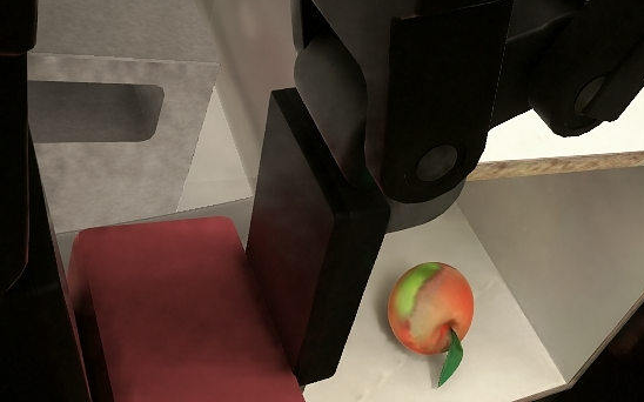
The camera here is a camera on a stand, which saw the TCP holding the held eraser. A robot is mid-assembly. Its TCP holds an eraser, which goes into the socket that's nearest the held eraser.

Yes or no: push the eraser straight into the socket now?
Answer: No. Shift the eraser 4.1 mm to the left and 5.1 mm further from the camera. Then push it straight in.
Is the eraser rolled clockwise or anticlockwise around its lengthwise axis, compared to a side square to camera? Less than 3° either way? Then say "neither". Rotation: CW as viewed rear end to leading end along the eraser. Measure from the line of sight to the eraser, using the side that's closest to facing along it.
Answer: Clockwise
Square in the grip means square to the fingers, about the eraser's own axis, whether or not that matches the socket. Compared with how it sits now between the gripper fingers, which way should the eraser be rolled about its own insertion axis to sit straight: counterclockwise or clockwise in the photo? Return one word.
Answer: counterclockwise
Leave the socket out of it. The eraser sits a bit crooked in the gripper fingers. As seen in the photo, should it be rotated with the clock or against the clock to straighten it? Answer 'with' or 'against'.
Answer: against
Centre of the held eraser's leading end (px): (150, 243)
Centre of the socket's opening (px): (89, 113)
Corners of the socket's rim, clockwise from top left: (13, 79), (167, 85), (152, 141), (6, 143)
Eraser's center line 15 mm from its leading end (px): (176, 327)
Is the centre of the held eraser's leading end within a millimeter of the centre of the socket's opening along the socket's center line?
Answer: No
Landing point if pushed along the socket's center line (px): (109, 87)
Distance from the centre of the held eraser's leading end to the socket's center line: 6.5 mm
